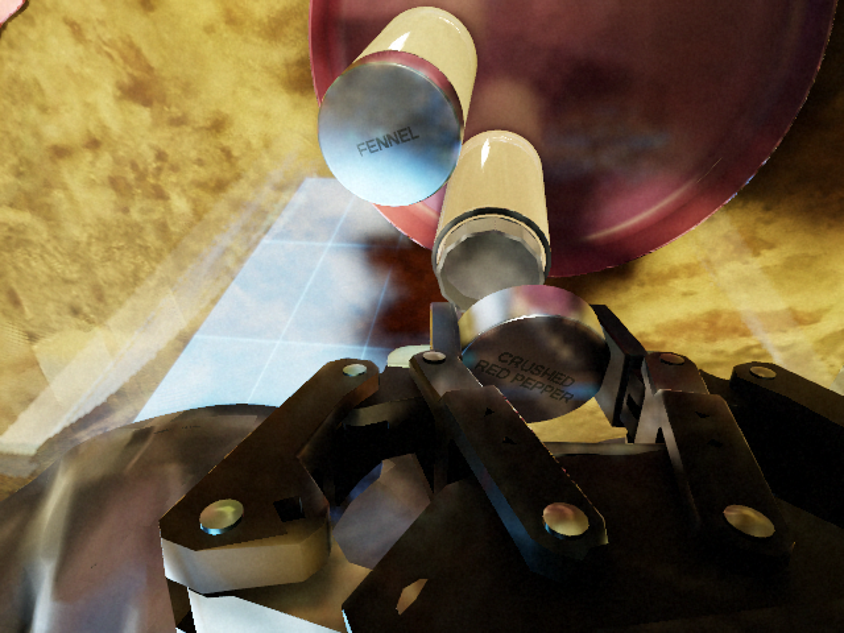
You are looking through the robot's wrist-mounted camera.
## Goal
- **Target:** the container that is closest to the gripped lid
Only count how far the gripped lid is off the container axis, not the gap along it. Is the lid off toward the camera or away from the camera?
toward the camera
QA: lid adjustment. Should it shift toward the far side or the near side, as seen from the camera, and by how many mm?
Far side, 1.1 mm
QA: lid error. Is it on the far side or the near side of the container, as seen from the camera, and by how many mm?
Near side, 1.1 mm
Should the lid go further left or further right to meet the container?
left
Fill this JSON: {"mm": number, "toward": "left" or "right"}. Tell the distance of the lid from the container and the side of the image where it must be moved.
{"mm": 11.3, "toward": "left"}
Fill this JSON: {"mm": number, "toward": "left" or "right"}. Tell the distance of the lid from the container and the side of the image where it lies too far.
{"mm": 11.3, "toward": "right"}
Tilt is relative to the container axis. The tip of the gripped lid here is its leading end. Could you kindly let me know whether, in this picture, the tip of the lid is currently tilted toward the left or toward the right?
The tip is tilted toward the left.
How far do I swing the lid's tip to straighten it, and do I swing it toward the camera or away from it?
2.4°, away from the camera
